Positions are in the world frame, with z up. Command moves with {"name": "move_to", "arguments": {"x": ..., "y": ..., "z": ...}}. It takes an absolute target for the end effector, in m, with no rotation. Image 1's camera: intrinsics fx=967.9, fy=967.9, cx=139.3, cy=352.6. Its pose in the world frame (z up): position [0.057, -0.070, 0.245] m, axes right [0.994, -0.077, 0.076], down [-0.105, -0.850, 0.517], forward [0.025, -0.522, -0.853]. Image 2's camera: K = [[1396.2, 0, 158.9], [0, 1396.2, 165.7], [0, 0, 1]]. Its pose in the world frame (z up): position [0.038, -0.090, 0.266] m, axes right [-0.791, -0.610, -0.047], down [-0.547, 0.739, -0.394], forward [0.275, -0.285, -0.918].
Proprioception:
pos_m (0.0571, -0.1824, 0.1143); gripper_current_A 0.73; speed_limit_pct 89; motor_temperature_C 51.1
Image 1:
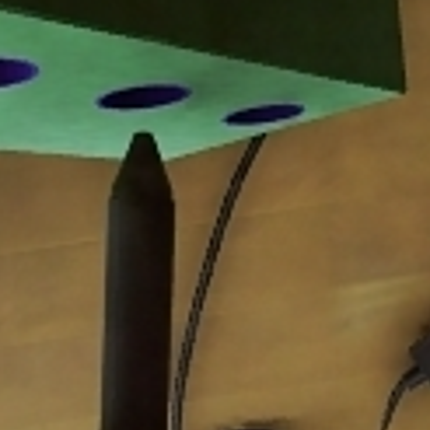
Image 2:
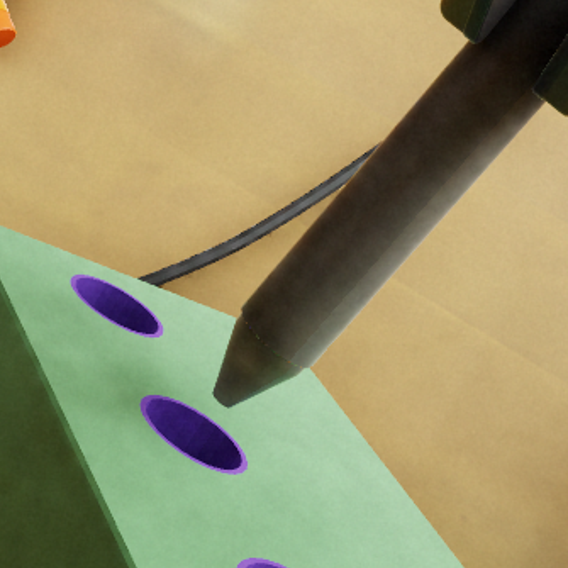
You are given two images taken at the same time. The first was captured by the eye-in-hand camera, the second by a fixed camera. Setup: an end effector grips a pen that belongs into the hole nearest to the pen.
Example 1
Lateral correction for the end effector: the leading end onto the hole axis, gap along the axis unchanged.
{"name": "move_to", "arguments": {"x": 0.0576, "y": -0.1821, "z": 0.1147}}
